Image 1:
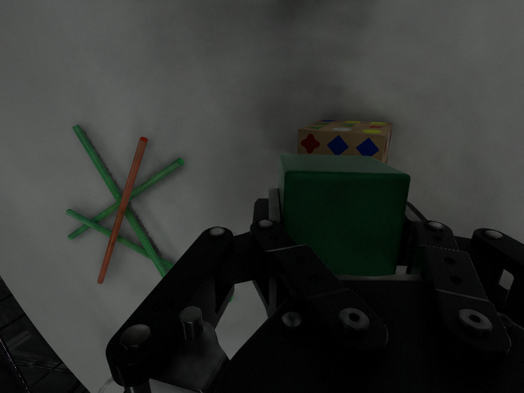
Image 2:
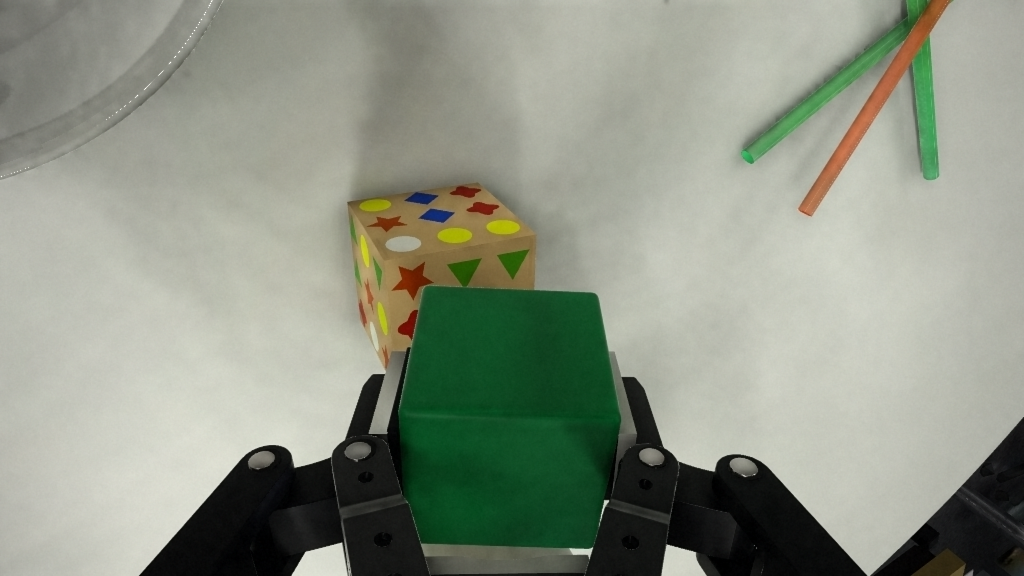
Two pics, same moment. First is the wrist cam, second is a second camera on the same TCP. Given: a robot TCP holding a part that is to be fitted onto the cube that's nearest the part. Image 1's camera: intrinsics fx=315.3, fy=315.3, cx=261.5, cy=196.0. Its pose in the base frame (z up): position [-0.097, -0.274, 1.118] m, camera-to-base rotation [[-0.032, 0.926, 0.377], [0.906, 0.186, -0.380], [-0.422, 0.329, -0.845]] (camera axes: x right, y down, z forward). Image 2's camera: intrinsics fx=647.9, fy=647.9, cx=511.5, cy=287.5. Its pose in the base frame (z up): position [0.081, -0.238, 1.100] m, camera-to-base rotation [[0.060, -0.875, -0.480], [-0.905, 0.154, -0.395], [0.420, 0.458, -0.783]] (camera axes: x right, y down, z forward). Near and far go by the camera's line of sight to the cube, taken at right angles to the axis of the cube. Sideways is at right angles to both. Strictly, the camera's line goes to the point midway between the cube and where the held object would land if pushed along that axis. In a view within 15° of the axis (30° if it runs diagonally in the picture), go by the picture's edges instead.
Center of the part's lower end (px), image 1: (321, 198)
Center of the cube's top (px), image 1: (336, 173)
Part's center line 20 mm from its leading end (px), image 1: (328, 209)
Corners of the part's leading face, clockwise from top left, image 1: (279, 153), (370, 155), (360, 240), (275, 238)
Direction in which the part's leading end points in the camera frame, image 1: [0.00, -0.28, 0.96]
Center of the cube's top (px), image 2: (466, 316)
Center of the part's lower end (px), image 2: (506, 353)
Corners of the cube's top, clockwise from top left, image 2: (383, 261), (538, 233), (533, 360), (395, 396)
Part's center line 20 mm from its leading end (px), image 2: (506, 400)
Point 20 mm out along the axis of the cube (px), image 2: (488, 346)
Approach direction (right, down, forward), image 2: [-0.42, -0.46, 0.78]
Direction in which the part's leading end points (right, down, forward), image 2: [0.00, -0.57, 0.82]
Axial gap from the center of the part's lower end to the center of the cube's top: 32.6 mm
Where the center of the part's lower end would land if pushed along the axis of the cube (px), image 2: (467, 302)
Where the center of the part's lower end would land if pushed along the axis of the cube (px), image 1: (334, 181)
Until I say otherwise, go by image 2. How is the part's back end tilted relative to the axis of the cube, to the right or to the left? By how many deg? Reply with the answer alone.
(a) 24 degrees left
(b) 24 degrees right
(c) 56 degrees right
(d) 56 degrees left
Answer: a
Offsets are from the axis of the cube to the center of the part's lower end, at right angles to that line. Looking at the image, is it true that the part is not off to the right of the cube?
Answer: No
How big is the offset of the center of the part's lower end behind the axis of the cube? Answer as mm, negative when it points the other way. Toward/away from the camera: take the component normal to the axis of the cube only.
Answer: -4.5
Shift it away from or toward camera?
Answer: Away
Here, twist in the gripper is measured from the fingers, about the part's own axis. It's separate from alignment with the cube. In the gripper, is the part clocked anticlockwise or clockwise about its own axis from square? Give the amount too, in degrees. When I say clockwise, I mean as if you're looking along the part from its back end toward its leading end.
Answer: 1 degree clockwise
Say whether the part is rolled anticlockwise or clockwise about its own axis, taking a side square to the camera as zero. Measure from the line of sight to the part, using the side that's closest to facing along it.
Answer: Clockwise
